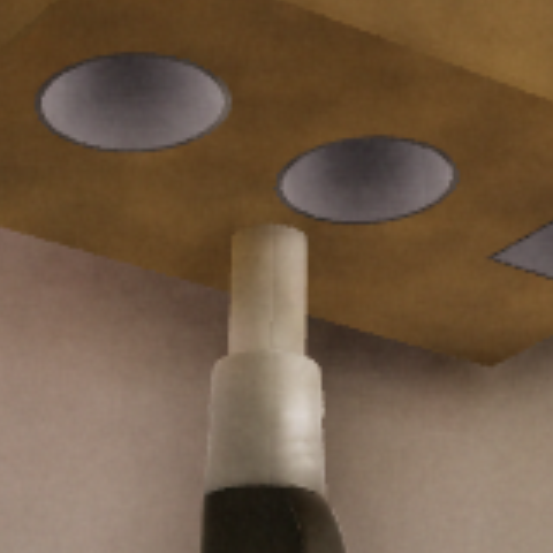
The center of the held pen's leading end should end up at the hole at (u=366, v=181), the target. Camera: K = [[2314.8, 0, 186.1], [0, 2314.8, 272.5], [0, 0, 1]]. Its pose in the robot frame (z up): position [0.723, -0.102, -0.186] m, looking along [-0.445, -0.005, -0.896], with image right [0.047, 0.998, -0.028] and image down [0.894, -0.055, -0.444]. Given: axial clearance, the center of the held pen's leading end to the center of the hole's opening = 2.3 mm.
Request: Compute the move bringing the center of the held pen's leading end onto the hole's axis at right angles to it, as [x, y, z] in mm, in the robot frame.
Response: [0.1, 7.9, 4.3]

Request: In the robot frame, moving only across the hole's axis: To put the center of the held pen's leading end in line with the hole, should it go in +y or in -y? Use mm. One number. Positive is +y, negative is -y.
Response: 7.9

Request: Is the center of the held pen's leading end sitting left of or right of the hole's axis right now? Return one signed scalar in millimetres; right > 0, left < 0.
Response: -8.2

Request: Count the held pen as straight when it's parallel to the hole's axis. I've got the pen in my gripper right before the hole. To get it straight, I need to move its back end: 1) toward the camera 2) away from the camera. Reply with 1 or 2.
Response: 1

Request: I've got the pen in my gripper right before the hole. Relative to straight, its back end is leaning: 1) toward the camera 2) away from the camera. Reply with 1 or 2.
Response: 2

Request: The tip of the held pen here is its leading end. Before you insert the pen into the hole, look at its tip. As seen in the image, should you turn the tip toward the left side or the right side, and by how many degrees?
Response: The left side, 3.5 degrees

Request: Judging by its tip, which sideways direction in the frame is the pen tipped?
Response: Right

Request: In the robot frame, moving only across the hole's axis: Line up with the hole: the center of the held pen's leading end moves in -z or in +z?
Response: +z

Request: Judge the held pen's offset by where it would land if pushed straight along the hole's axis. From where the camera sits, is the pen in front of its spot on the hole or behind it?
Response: behind

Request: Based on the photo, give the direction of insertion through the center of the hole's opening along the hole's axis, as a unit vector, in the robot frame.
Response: [-1.00, 0.01, 0.00]
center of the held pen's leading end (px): (269,235)
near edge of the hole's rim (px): (365,140)
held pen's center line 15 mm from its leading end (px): (268,411)
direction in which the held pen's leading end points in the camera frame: [0.02, -0.94, 0.35]
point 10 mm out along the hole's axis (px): (375,293)
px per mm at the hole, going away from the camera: 5.9
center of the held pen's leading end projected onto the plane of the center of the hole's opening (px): (268,211)
